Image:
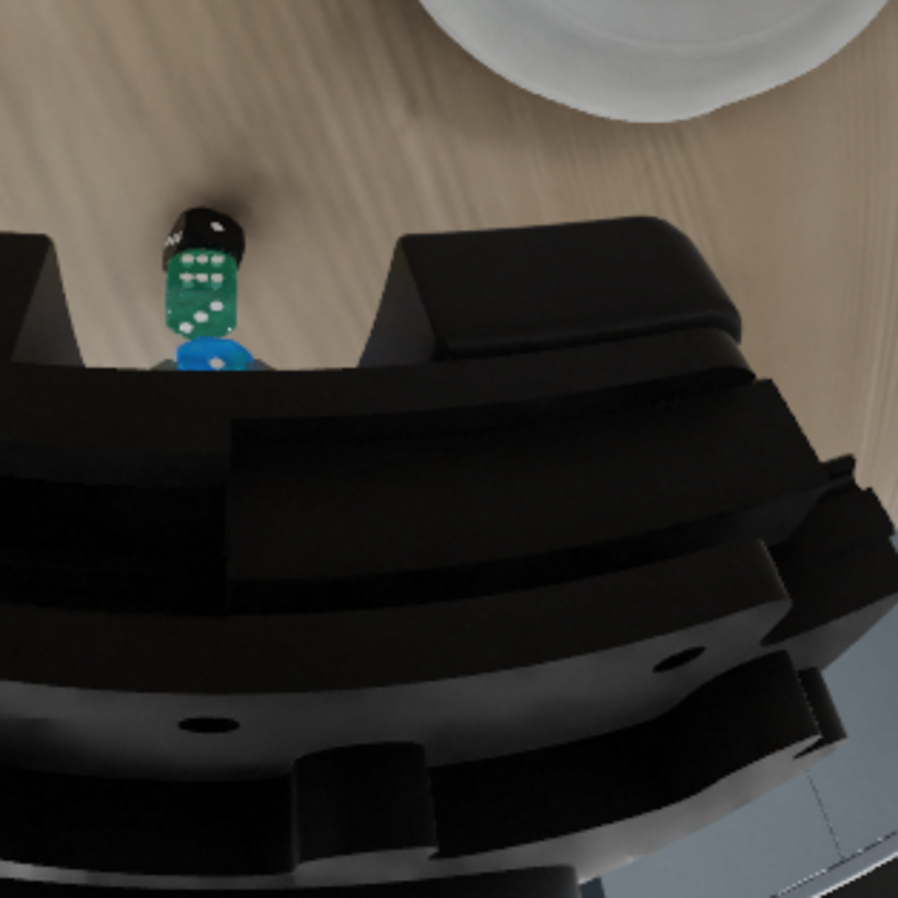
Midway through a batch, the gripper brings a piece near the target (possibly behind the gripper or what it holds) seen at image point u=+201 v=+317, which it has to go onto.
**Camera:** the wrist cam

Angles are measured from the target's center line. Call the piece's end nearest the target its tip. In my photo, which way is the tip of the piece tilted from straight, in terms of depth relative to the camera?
Toward the camera
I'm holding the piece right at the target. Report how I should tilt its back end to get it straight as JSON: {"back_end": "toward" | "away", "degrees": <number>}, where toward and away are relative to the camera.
{"back_end": "toward", "degrees": 5.7}
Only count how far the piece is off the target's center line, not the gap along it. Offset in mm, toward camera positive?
-2.6 mm
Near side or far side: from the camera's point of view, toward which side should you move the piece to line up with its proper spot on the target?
Near side
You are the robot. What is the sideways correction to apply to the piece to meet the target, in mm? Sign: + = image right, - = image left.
-1.9 mm
